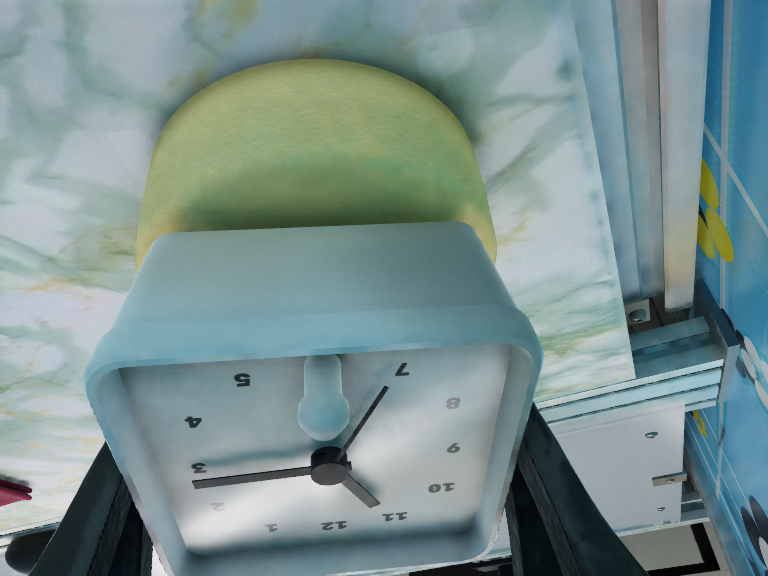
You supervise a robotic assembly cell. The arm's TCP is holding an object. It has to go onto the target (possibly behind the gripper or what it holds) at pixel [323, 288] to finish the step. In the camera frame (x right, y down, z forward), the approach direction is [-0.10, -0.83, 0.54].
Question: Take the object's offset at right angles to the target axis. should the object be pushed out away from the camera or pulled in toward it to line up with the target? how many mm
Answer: pushed out away from the camera, 0.8 mm
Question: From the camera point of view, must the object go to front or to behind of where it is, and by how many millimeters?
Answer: To behind, 0.8 mm
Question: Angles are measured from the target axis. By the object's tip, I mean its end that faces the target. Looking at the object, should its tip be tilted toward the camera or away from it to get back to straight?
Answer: toward
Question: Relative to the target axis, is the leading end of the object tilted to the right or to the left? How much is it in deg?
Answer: 0 degrees
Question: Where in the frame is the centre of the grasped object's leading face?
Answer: (325, 345)
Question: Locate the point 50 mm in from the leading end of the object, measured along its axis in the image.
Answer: (331, 517)
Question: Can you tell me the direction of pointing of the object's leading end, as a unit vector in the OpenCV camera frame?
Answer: [-0.11, -0.61, 0.79]
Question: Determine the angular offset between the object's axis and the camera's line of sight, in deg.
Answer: 43 degrees
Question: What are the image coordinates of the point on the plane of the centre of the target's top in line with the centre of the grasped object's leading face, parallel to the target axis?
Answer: (322, 286)
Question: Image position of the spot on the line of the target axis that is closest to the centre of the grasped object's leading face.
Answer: (326, 347)
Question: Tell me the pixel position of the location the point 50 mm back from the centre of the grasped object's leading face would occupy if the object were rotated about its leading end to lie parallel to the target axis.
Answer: (333, 545)
